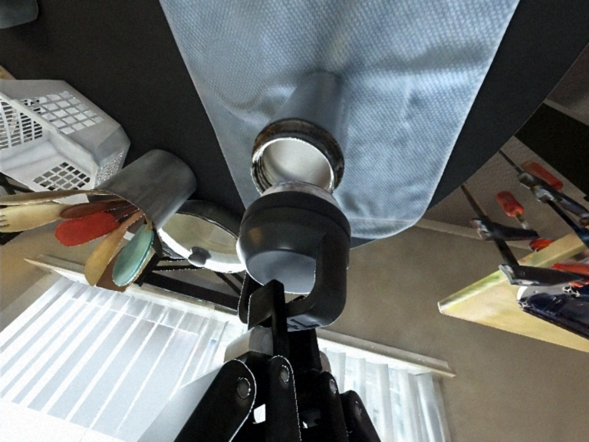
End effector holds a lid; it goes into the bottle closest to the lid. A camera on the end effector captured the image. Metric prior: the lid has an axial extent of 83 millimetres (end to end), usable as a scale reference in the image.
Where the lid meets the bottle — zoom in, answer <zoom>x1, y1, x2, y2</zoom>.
<zoom>100, 70, 390, 360</zoom>
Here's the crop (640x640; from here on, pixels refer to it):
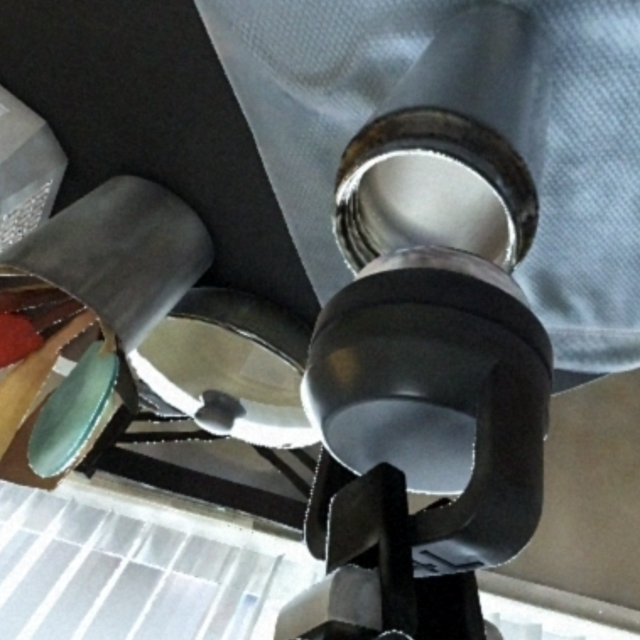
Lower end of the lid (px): (437, 322)
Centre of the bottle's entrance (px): (422, 243)
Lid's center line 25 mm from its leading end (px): (428, 376)
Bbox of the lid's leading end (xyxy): [346, 245, 530, 378]
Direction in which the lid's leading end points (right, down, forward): [0.12, -0.73, 0.67]
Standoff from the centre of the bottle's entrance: 2.67 cm
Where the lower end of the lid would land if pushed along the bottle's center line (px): (450, 276)

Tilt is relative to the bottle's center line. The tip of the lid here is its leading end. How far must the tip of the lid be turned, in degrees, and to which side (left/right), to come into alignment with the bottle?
5 degrees, right

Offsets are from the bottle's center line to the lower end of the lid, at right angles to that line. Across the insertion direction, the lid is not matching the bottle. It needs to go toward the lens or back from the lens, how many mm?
Toward the lens, 11.0 mm.

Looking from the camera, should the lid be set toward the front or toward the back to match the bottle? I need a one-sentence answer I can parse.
It should be set toward the front.
